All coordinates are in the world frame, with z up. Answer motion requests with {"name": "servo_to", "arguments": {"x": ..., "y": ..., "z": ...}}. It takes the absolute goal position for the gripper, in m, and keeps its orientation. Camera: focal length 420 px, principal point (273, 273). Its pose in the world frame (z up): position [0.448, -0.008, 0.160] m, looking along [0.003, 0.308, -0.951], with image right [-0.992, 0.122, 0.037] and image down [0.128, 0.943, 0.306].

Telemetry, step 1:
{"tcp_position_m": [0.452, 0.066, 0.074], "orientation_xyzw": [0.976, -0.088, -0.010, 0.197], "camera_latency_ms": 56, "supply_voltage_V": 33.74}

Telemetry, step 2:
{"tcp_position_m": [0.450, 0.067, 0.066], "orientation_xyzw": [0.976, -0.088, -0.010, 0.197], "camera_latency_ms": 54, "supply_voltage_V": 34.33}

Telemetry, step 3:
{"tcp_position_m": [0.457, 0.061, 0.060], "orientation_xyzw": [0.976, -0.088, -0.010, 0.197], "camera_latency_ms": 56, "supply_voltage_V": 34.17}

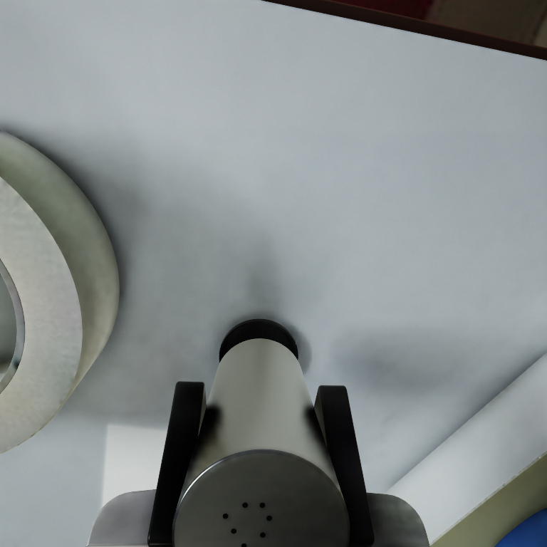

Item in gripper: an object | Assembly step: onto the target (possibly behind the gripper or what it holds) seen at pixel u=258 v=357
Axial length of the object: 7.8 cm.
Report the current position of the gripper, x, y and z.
[0.457, 0.061, 0.060]

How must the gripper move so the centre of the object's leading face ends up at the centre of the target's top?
{"name": "servo_to", "arguments": {"x": 0.457, "y": 0.064, "z": 0.037}}

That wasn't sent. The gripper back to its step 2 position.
{"name": "servo_to", "arguments": {"x": 0.450, "y": 0.067, "z": 0.066}}
